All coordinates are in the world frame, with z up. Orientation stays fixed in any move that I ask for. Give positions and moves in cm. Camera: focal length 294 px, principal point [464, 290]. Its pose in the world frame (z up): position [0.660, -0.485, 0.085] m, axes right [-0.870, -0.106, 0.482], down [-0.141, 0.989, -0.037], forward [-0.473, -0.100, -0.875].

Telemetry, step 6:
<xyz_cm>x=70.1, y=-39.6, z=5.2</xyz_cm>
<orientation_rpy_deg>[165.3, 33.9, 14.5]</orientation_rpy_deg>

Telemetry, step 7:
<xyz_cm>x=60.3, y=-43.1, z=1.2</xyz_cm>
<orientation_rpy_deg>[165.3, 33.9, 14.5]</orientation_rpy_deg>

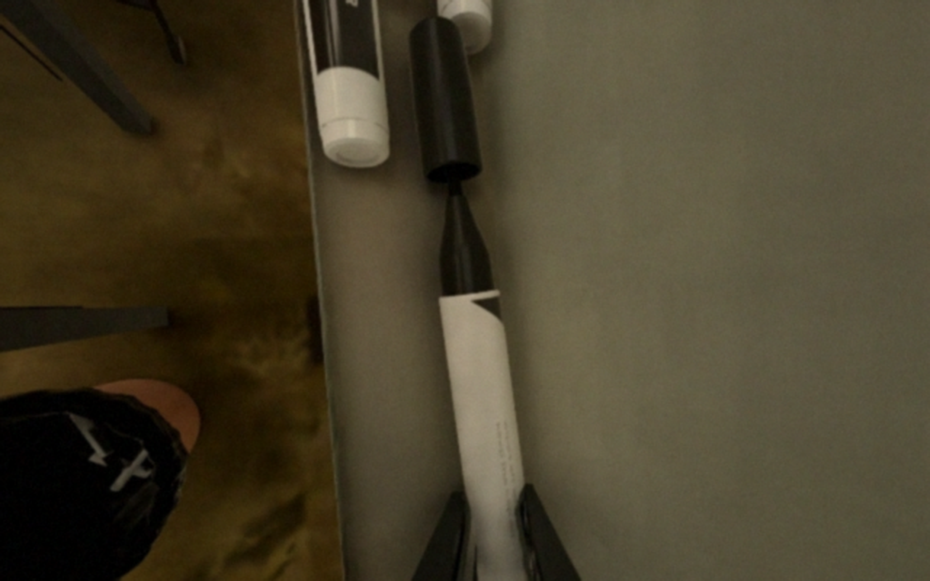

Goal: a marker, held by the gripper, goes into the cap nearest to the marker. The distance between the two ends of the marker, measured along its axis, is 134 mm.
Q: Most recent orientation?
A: [165.3, 33.9, 14.5]
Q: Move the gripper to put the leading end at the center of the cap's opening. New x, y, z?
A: x=60.2, y=-43.2, z=1.0
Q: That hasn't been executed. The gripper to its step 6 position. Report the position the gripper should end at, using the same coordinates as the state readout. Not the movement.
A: x=70.1, y=-39.6, z=5.2
